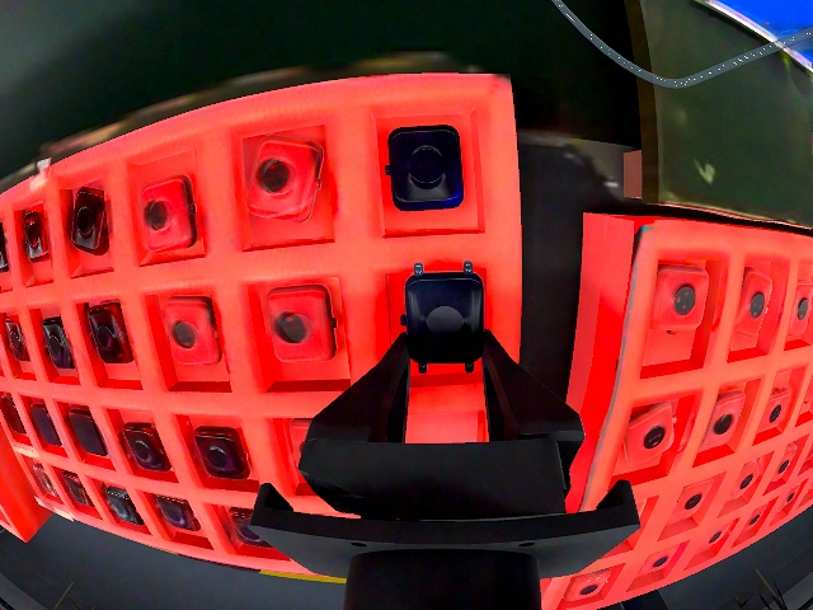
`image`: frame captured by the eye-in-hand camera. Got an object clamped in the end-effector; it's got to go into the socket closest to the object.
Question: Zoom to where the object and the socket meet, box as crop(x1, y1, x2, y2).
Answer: crop(310, 220, 610, 520)
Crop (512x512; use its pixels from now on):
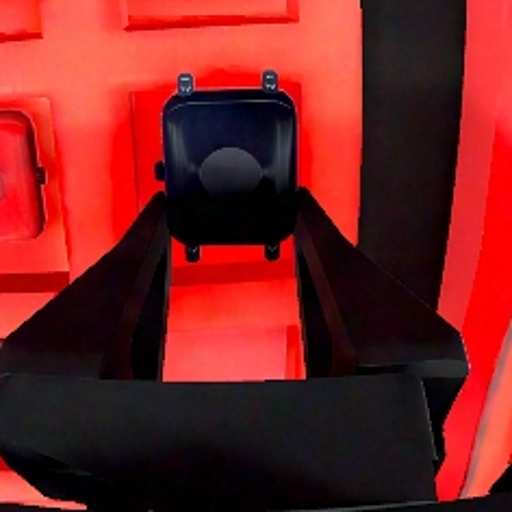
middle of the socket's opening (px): [219, 190]
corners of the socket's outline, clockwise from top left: [126, 90], [302, 80], [301, 278], [142, 288]
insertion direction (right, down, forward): [0.00, -0.26, 0.96]
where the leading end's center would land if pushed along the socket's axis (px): [226, 152]
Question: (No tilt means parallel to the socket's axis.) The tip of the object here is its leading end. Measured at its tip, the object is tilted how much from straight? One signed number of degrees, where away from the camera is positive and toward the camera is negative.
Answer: +4°
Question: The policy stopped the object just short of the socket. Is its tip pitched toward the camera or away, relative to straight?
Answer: Its tip is pitched away from the camera.
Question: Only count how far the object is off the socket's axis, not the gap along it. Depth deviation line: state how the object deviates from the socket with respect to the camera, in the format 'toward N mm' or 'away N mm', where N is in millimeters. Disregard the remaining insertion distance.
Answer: toward 10.2 mm
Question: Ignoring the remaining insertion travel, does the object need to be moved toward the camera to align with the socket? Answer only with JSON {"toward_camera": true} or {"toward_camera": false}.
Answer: {"toward_camera": false}
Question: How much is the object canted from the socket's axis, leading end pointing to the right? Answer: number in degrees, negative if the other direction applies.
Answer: 5
